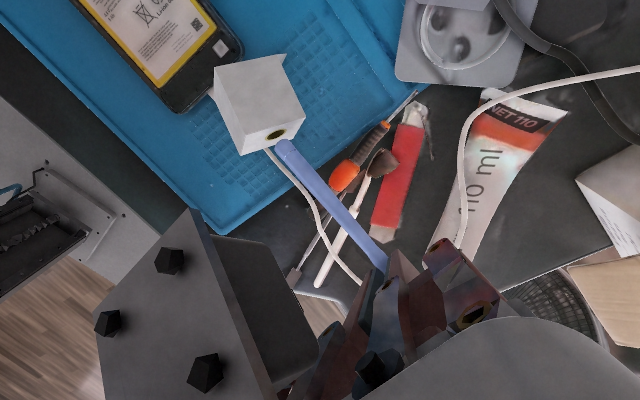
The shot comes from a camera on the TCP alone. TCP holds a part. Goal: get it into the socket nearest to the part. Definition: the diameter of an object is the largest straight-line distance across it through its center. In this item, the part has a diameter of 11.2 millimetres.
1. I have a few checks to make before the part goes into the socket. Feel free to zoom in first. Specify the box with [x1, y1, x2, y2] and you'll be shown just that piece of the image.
[240, 120, 340, 220]
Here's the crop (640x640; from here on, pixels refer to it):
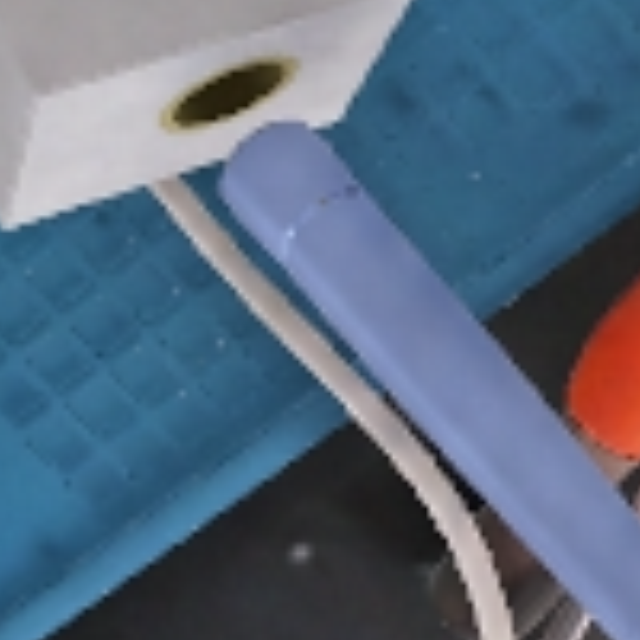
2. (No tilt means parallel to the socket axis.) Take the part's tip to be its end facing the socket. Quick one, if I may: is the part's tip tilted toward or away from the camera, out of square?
Away
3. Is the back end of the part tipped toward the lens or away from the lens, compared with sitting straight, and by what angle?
Toward the lens, 14.2°
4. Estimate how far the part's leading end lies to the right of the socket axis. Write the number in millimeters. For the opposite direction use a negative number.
0
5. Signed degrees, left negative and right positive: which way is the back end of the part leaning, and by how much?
+13.9°
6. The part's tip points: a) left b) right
a
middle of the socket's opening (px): [229, 94]
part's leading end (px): [259, 154]
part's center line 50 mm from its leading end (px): [588, 535]
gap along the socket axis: 7 mm
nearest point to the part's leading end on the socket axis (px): [257, 155]
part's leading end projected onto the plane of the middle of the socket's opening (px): [231, 94]
